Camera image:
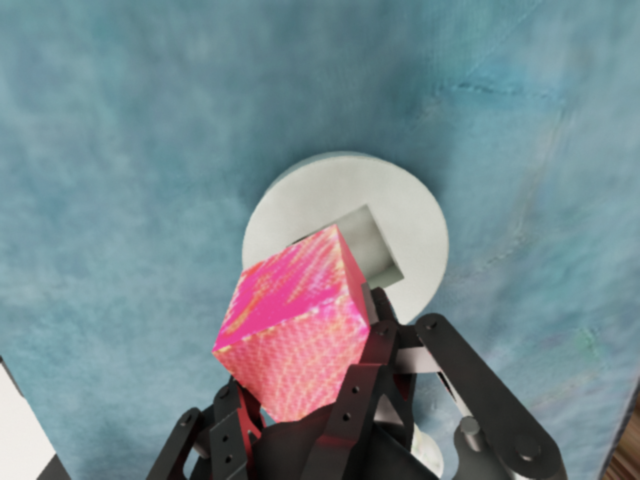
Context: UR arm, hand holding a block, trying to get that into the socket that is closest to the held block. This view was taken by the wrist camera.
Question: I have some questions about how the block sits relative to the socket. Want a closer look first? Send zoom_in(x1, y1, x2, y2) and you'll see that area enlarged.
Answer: zoom_in(150, 150, 450, 450)
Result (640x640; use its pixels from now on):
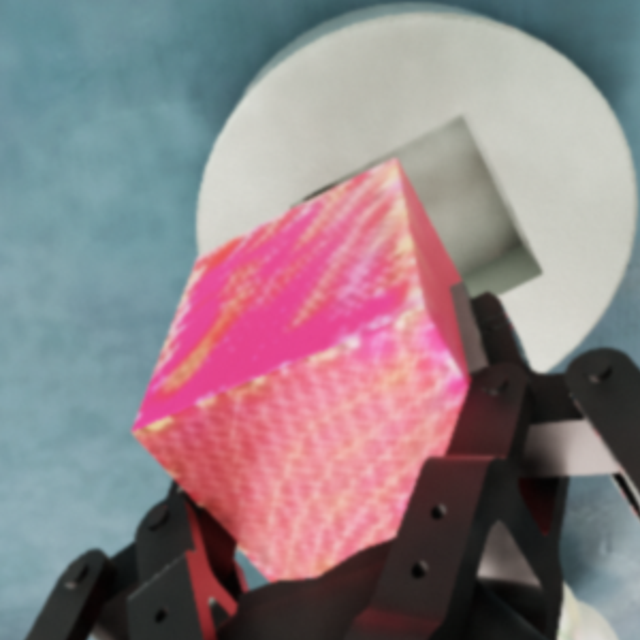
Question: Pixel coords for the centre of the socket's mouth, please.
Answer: x=420, y=240
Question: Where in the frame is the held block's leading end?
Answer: x=348, y=293
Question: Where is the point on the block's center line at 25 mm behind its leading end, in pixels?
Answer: x=349, y=345
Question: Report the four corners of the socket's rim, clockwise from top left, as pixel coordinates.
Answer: x=286, y=205, x=467, y=110, x=545, y=273, x=379, y=353
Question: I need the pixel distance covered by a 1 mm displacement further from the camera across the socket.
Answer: 2.5
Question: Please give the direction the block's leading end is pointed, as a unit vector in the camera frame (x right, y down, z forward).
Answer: [-0.03, -0.43, 0.90]
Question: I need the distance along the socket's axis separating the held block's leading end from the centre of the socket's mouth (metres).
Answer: 0.0342 m
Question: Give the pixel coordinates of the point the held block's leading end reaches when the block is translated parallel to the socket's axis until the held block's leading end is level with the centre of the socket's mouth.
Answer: x=344, y=246
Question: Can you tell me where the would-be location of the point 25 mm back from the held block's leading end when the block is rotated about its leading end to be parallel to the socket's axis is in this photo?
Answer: x=351, y=339
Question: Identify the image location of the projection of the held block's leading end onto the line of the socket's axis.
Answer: x=435, y=287
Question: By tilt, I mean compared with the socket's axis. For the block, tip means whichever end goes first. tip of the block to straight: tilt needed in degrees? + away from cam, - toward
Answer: +4°
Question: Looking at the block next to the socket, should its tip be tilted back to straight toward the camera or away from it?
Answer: Its tip should be tilted back away from the camera.
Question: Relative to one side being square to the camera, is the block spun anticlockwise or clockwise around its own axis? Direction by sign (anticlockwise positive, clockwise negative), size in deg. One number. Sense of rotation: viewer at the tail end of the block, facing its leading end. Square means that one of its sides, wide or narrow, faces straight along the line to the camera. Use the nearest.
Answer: 27
